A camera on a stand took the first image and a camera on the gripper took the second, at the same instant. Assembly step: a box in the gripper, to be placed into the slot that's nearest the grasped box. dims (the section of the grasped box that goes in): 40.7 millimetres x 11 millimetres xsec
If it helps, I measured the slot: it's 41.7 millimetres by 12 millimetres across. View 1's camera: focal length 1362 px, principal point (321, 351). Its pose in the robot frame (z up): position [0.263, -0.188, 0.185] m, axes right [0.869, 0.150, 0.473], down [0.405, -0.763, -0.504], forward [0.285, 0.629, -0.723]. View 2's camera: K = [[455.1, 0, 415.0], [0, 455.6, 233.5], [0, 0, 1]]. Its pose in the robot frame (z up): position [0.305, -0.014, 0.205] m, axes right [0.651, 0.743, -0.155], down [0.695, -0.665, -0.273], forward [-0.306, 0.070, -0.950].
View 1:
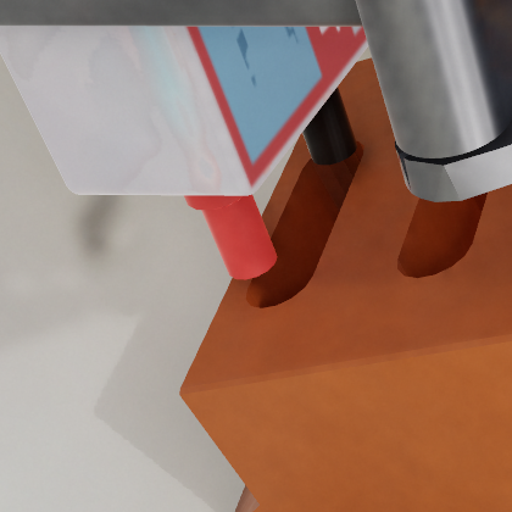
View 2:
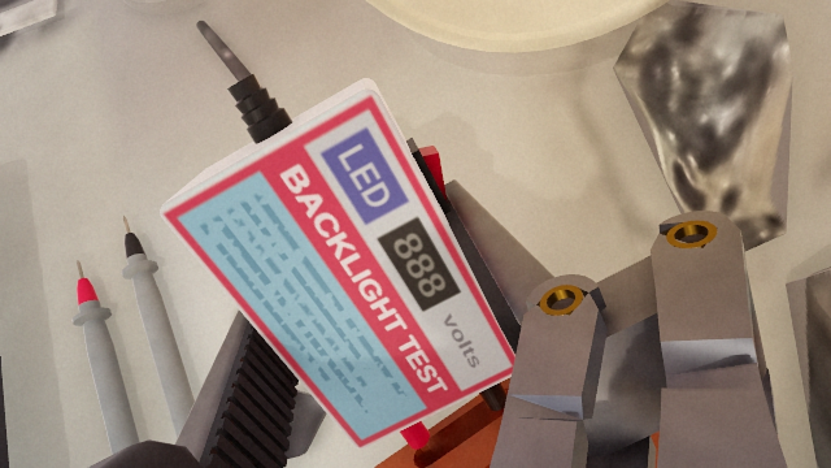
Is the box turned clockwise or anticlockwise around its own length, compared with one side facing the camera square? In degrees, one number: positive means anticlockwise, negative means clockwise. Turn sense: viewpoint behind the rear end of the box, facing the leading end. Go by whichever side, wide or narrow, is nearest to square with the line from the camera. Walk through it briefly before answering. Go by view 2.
Across its leading end, its midline runs from (409, 443) to (508, 395)
Square to the camera, that would run from (412, 454) to (502, 386)
So it's rolled about 15° clockwise
Final answer: -15
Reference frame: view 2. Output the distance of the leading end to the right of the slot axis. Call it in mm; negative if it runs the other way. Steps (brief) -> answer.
Leading end at (458, 420), slot at (464, 426)
Gap along the axis ≈ 3.4 mm
Pushed straight in, it lands at (463, 426)
Its miss has a component of 1.0 px to the left
Scale that way ≈ 2.97 px/mm
Offset = 1.0 / 2.97 = 0.3 mm
Final answer: -0.3
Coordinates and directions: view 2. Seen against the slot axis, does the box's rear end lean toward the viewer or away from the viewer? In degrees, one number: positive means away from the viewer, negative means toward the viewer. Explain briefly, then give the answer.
Leading end at (458, 420)
50 mm back along its center line: (386, 313)
If it were straight, that would be at (376, 307)
The difference has a component of 8.7 px toward the viewer
At about 1.14 px/mm, that's 8.7 / 1.14 = 7.6 mm
Its rear end leans asin(7.6 / 50) = 9° that way, so its leading end points away from the viewer
Final answer: -9
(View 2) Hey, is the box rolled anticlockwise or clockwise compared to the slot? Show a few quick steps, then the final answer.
Across its leading end, its midline runs from (409, 443) to (508, 395)
Matched to the slot, that would run from (410, 450) to (505, 390)
So it's rolled about 9° clockwise
Final answer: Clockwise
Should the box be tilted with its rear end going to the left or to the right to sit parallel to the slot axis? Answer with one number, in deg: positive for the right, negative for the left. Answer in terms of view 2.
-2
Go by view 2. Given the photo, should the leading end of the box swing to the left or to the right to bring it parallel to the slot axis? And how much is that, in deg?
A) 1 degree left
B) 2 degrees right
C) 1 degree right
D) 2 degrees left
B
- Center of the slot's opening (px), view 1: (307, 219)
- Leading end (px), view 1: (295, 205)
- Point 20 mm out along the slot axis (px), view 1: (248, 120)
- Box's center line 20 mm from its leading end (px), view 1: (254, 97)
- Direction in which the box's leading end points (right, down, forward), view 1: [0.30, 0.75, 0.59]
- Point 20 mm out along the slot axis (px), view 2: (433, 384)
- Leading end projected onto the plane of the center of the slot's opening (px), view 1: (304, 221)
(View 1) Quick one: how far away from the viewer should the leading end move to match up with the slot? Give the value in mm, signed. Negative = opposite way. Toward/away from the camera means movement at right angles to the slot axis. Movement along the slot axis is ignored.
0.1
